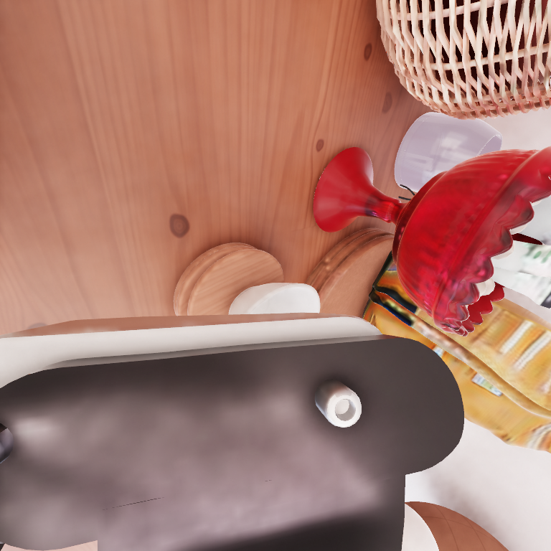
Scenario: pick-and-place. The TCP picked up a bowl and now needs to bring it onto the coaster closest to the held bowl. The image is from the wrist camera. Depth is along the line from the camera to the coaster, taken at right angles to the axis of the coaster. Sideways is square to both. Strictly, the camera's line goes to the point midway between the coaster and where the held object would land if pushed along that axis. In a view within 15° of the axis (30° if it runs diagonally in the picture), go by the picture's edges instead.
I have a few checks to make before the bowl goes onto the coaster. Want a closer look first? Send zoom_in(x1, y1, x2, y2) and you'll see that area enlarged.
zoom_in(180, 210, 360, 390)
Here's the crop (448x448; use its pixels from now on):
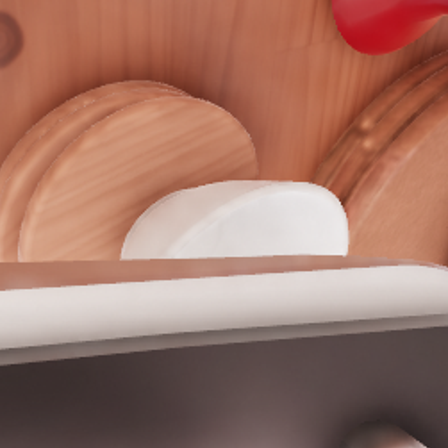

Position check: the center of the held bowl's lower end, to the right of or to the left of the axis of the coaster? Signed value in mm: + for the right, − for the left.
1.2

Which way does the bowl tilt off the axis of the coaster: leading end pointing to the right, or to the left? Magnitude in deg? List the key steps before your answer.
Leading end at (173, 239)
10 mm back along its center line: (190, 256)
If it were straight, that would be at (189, 256)
The difference has a component of 0.1 px to the right
At about 3.12 px/mm, that's 0.1 / 3.12 = 0.0 mm
Its rear end leans asin(0.0 / 10) = 0° that way
Final answer: 0°

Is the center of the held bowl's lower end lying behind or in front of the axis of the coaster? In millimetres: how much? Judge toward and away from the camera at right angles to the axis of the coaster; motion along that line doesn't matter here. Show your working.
Leading end at (173, 239), coaster at (154, 224)
Gap along the axis ≈ 4.3 mm
Pushed straight on, it lands at (166, 232)
Its miss has a component of 14.4 px away from the viewer
Scale that way ≈ 1.99 px/mm
Offset = 14.4 / 1.99 = 7.2 mm
Final answer: Behind, 7.2 mm

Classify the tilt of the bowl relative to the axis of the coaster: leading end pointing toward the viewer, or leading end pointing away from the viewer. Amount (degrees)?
Toward, 1°

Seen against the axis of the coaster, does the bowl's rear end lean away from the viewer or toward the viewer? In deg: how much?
Away, 1°

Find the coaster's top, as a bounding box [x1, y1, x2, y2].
[26, 103, 259, 331]

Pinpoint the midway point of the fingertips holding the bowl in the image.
(115, 346)

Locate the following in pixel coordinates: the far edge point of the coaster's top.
(208, 280)

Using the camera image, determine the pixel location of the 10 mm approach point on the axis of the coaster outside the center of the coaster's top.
(170, 241)

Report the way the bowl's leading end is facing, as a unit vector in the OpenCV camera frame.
[-0.60, -0.49, 0.64]
